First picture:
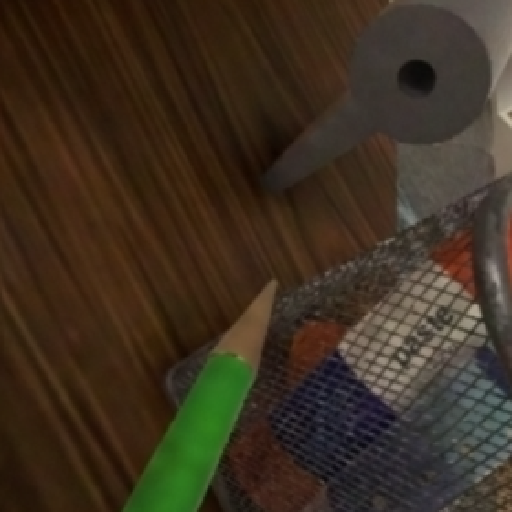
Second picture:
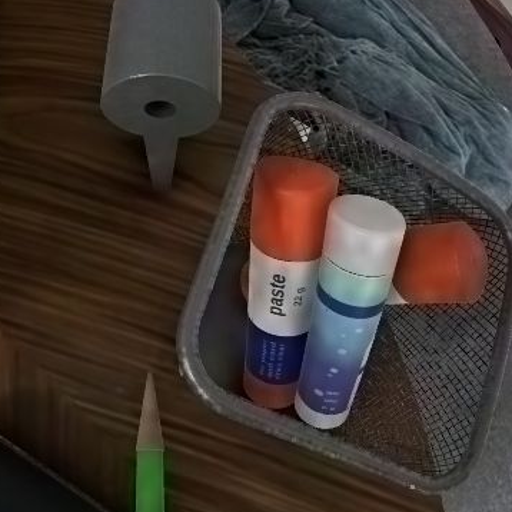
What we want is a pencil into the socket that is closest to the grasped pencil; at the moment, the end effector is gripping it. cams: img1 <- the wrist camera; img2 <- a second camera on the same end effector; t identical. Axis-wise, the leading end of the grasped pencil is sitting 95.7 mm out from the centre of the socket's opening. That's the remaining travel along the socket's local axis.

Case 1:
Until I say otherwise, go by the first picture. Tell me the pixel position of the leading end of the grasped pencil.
[274, 281]
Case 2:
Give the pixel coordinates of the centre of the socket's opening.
[416, 79]
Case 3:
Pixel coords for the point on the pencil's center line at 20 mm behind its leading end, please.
[240, 350]
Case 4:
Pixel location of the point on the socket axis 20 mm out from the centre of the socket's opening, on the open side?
[396, 106]
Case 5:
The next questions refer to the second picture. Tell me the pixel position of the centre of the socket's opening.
[160, 109]
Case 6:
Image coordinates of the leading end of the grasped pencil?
[149, 372]
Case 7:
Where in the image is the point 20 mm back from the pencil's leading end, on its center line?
[150, 434]
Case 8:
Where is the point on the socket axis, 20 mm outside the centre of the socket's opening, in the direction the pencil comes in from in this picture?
[157, 155]
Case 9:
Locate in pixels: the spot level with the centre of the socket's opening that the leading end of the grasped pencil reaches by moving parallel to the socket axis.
[167, 116]
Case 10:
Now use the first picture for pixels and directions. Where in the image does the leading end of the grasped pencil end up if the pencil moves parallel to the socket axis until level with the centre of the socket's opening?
[409, 94]
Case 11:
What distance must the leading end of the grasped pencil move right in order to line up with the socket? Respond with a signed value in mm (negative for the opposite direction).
+1.2
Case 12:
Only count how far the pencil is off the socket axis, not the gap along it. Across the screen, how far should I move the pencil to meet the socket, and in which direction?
1.2 mm to the right
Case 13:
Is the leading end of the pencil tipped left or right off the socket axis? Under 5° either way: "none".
Left
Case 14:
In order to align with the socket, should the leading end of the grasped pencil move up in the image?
Yes
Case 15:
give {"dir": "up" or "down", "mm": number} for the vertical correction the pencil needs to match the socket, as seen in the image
{"dir": "up", "mm": 4.7}
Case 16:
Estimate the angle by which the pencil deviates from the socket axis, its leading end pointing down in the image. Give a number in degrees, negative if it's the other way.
+2
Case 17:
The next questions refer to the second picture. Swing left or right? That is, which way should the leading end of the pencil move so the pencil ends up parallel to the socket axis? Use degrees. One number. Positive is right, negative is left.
+4
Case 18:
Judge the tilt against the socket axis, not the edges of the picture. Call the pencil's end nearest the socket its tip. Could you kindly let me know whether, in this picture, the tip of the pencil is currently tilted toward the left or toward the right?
The tip is tilted toward the left.
